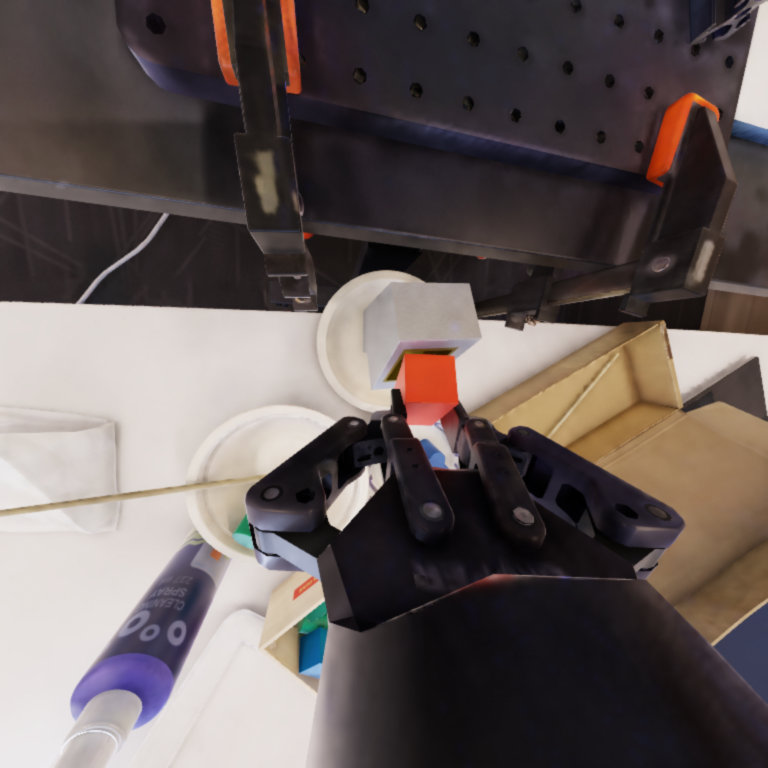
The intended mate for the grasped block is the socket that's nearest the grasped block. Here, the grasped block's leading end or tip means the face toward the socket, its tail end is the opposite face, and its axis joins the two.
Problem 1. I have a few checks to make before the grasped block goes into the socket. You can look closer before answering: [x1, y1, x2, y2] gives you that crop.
[360, 270, 530, 440]
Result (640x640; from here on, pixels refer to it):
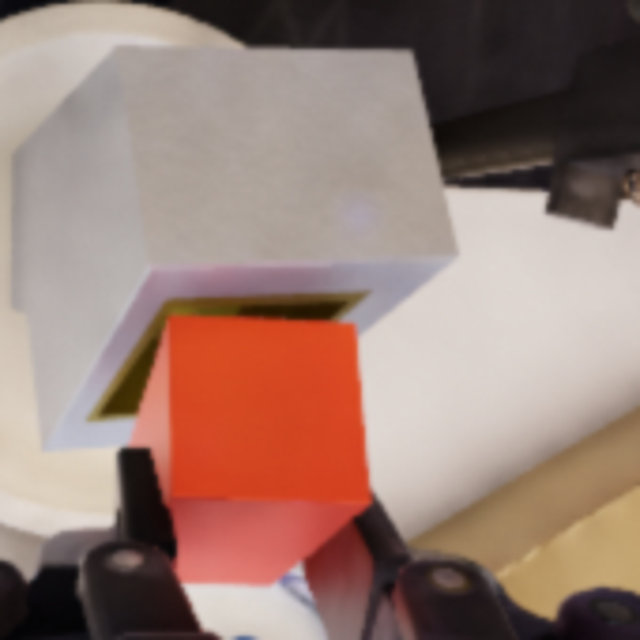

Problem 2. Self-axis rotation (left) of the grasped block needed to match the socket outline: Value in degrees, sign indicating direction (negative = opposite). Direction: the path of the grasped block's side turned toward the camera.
-6.7

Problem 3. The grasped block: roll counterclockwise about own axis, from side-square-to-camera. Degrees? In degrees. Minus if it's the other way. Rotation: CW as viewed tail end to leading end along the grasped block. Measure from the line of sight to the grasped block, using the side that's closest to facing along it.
-12.1

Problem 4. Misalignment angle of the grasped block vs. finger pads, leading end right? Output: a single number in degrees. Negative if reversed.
-1.7

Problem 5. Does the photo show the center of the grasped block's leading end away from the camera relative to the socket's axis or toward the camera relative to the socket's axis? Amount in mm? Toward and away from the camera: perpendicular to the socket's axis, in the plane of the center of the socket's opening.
Can't tell exactly from this view: probably between 10.0 mm toward and 1.0 mm away. I'd look again from closer, or from another side.

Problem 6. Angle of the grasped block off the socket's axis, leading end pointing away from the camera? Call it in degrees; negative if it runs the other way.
7.3

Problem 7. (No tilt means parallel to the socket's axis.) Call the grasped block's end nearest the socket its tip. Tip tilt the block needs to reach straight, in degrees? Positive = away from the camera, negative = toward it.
-7.3°

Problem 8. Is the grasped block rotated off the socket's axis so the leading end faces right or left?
right

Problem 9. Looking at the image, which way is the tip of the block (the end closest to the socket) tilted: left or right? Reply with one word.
right

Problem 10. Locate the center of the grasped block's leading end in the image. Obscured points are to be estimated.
[224, 392]

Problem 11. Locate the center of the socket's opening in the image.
[206, 366]

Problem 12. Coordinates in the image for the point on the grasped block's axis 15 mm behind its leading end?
[227, 471]

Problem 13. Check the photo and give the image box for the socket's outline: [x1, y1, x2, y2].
[96, 301, 350, 416]

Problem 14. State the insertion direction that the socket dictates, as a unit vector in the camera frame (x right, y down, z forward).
[-0.12, -0.96, 0.25]

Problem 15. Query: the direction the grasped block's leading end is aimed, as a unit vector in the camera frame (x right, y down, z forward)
[0.01, -0.94, 0.35]

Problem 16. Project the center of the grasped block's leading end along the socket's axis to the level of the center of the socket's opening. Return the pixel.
[218, 351]

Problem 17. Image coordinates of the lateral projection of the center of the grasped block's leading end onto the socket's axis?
[212, 406]

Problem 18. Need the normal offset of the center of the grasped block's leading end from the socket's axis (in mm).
8.8 mm
